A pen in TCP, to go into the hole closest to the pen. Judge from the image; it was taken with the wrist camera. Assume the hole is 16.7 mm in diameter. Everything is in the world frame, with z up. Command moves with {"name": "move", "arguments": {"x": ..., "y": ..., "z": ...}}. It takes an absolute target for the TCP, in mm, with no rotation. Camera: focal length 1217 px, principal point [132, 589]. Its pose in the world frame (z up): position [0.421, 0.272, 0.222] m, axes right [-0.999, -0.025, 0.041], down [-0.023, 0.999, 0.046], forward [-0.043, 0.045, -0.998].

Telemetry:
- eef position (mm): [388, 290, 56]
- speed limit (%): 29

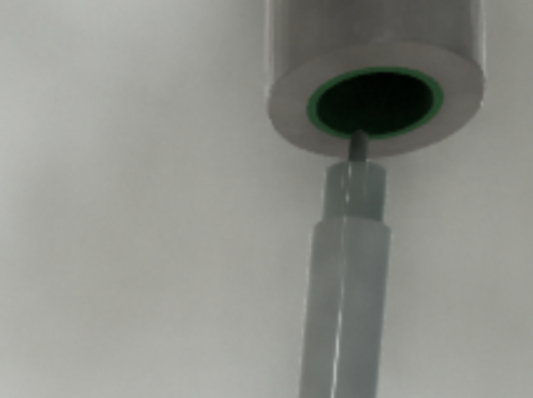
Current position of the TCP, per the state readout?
[388, 290, 56]

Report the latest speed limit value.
29%

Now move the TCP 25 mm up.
{"name": "move", "arguments": {"x": 388, "y": 290, "z": 81}}
